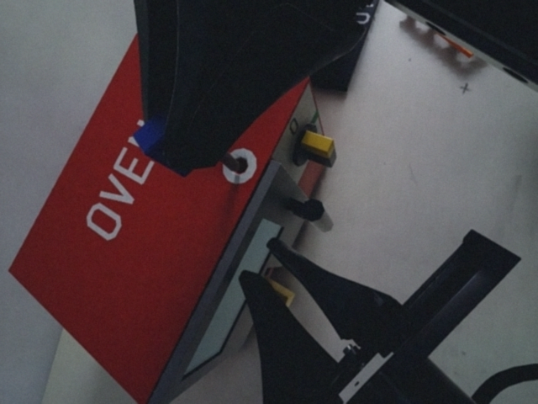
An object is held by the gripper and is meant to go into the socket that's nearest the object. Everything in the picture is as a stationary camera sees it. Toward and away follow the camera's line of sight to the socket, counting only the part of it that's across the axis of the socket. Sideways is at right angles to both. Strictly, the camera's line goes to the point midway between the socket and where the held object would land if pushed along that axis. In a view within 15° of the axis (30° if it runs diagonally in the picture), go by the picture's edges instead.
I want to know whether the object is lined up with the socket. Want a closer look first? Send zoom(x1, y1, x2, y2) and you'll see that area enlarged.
zoom(190, 120, 290, 220)
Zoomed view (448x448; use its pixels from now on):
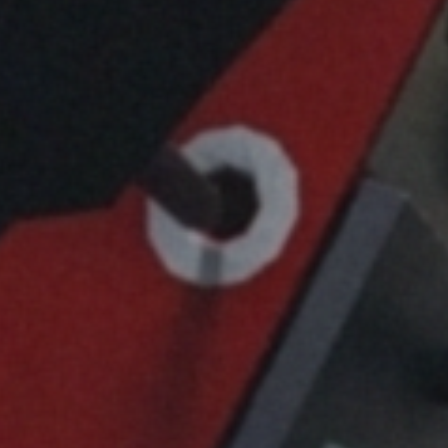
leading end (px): x=214, y=221
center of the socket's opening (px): x=221, y=205
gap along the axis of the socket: 0.0016 m
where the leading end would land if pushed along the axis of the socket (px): x=219, y=226
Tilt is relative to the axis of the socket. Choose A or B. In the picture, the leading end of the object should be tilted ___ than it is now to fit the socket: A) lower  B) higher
B
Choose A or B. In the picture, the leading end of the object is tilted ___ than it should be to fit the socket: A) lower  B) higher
A
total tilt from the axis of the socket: 3 degrees
